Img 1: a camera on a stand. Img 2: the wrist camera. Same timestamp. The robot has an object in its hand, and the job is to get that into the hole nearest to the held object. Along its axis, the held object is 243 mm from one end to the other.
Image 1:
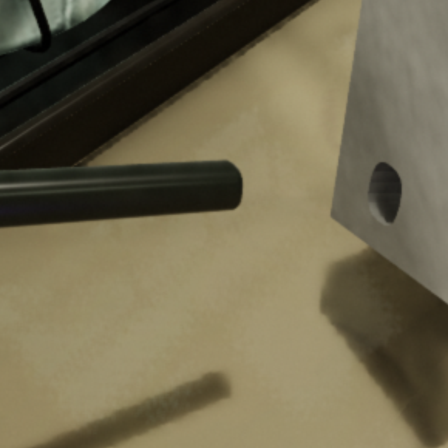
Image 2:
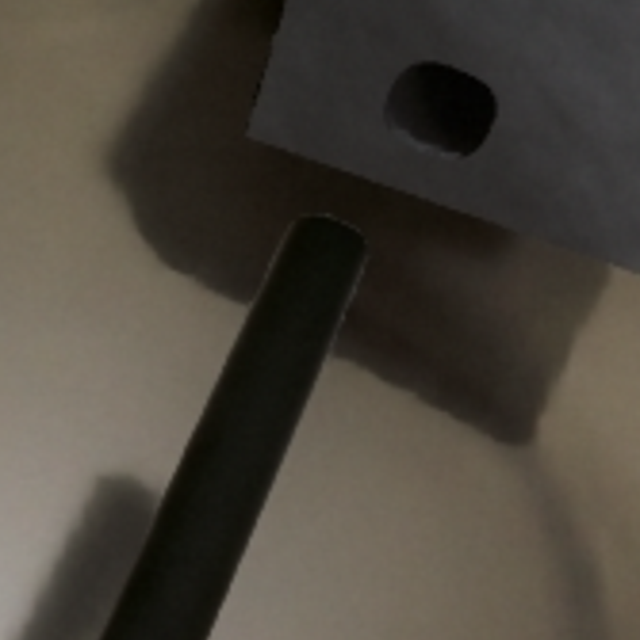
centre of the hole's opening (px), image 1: (384, 193)
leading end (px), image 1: (236, 184)
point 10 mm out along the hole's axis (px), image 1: (334, 194)
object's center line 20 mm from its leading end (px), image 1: (114, 192)
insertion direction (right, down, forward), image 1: [0.85, -0.11, 0.51]
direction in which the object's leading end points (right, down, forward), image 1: [0.85, -0.17, 0.50]
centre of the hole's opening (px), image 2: (439, 111)
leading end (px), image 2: (327, 242)
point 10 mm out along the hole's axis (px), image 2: (415, 165)
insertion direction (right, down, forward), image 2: [0.44, -0.60, 0.67]
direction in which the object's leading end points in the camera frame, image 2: [0.42, -0.64, 0.64]
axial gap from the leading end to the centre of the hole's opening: 26.2 mm
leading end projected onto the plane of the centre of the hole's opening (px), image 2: (399, 93)
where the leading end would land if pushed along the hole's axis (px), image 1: (372, 183)

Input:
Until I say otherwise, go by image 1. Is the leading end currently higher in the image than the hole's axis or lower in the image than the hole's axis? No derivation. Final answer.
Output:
higher

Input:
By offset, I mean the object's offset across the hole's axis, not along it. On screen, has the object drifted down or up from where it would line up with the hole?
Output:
Up

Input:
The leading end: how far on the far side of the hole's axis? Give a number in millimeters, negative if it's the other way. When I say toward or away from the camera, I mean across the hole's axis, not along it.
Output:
+3.8

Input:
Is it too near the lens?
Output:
No

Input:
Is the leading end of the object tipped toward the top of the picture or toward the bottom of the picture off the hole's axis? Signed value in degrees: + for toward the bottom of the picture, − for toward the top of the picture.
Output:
-3

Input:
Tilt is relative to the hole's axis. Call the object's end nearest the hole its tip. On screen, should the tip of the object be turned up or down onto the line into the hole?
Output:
down

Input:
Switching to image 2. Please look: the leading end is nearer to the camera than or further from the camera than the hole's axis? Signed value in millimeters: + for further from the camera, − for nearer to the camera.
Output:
-0.2
